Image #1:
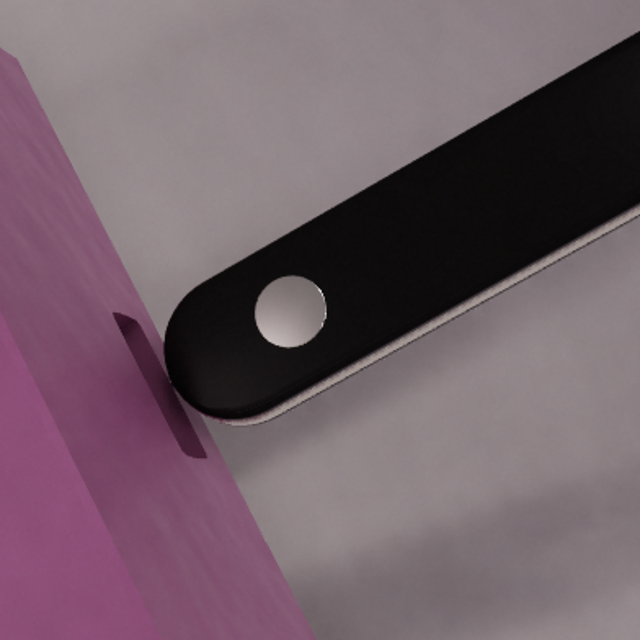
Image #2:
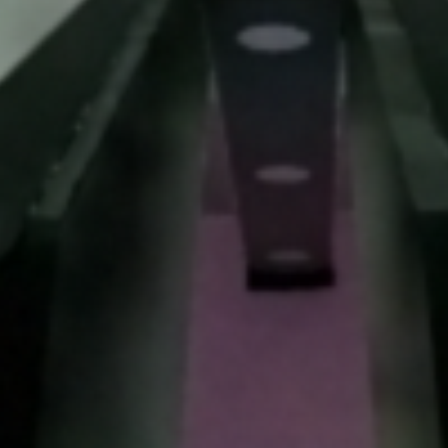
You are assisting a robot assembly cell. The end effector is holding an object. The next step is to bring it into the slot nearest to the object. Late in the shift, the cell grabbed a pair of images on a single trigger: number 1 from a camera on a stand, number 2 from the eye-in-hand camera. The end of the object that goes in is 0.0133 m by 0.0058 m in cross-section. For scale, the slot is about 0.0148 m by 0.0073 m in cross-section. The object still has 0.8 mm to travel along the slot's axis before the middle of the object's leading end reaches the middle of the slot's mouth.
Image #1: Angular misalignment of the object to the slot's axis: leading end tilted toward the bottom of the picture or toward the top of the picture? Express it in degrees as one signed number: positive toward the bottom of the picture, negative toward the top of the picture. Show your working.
Leading end at (176, 386)
30 mm back along its center line: (476, 217)
If it were straight, that would be at (472, 209)
The difference has a component of 9.4 px toward the bottom of the picture
At about 11.76 px/mm, that's 9.4 / 11.76 = 0.8 mm
Its rear end leans asin(0.8 / 30) = 2° that way, so its leading end points toward the top of the picture
Answer: -2
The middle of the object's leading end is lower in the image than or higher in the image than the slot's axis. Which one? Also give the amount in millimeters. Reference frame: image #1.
0.8 mm lower
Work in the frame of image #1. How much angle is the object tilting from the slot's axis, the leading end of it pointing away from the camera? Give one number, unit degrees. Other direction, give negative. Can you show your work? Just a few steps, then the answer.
If it were straight, the object would be seen about 76° from end-on
It's seen about 79° from end-on
Its rear end leans 79 - 76 = 3° further from the camera, so its leading end points nearer to the camera
Answer: -3
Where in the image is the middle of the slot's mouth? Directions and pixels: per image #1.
(160, 385)
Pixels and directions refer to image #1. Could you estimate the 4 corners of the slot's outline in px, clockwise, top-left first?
(109, 309), (138, 320), (210, 460), (184, 455)
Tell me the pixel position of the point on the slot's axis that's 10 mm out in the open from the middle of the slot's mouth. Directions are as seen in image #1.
(255, 328)
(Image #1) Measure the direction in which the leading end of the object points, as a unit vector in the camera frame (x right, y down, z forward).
[-0.85, 0.48, 0.23]
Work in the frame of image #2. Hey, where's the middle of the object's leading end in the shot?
(289, 255)
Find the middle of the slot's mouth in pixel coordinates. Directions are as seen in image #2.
(287, 267)
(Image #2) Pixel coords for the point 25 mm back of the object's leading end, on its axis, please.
(287, 217)
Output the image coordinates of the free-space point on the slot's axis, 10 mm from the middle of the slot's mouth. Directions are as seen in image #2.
(286, 257)
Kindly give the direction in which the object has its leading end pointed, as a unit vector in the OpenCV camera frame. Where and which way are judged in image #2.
[-0.01, 0.38, 0.92]
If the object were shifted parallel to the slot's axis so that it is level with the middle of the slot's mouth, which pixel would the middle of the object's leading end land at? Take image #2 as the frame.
(289, 256)
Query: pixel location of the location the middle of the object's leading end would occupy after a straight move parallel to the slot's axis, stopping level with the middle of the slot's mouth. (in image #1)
(168, 390)
